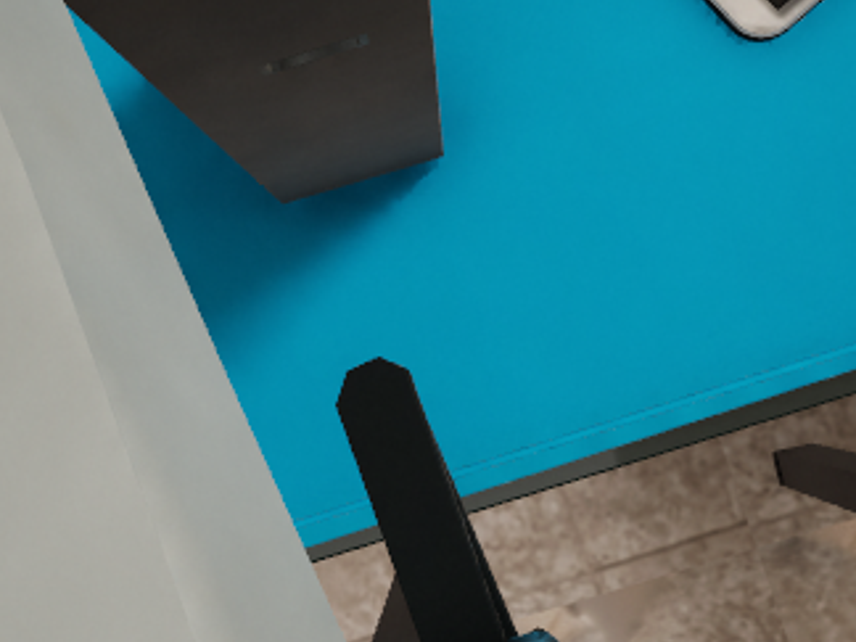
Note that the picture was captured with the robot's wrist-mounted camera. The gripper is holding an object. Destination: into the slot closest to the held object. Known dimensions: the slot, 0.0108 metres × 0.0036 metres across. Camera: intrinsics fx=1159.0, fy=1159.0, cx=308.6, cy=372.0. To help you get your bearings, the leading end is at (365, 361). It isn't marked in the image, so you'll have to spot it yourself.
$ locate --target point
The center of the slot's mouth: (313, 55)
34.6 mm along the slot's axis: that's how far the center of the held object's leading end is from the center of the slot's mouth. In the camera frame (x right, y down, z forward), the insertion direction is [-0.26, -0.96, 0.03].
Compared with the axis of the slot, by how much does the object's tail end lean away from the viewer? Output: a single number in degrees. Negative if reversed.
-6
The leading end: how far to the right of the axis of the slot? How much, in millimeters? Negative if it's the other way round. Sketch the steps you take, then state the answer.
Leading end at (365, 361), slot at (313, 55)
Gap along the axis ≈ 34.6 mm
Pushed straight in, it lands at (284, 64)
Its miss has a component of 30.2 px to the left
Scale that way ≈ 8.95 px/mm
Offset = 30.2 / 8.95 = 3.4 mm
Final answer: -3.4
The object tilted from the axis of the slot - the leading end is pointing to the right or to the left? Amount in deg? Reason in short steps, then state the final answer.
Leading end at (365, 361)
20 mm back along its center line: (430, 531)
If it were straight, that would be at (412, 535)
The difference has a component of 18.2 px to the right
At about 9.14 px/mm, that's 18.2 / 9.14 = 2.0 mm
Its tail end leans asin(2.0 / 20) = 6° that way, so its leading end points to the left
Final answer: left, 6°
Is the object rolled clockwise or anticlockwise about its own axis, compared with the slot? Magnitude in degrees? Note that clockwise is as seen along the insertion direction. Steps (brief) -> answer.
Across its leading end, its midline runs from (340, 372) to (390, 350)
Matched to the slot, that would run from (338, 371) to (392, 350)
So it's rolled about 16° anticlockwise
Final answer: anticlockwise, 16°
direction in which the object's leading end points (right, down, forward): [-0.35, -0.93, 0.15]
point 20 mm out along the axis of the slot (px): (360, 227)
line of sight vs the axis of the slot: 73°
